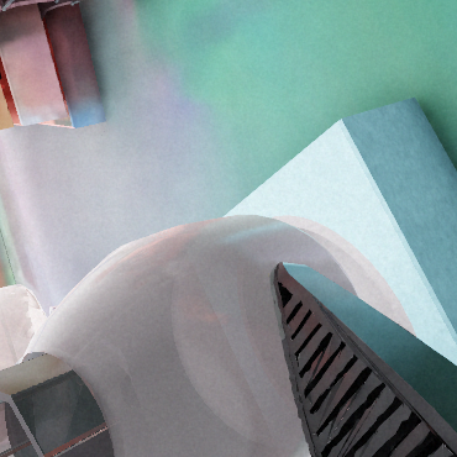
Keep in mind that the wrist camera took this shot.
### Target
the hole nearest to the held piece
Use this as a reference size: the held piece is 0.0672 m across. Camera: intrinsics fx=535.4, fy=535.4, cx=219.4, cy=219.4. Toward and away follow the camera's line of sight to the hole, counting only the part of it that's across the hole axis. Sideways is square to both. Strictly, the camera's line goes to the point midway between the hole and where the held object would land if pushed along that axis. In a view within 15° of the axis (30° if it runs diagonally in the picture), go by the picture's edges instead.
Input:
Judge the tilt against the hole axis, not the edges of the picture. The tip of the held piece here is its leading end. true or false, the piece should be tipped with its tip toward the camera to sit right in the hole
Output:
true
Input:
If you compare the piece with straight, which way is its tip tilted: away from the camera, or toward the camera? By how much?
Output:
Away from the camera, 23 degrees
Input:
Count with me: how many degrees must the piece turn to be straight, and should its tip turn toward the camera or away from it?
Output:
23 degrees, toward the camera.
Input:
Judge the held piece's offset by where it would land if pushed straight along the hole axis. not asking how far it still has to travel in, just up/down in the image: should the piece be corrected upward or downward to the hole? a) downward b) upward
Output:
a
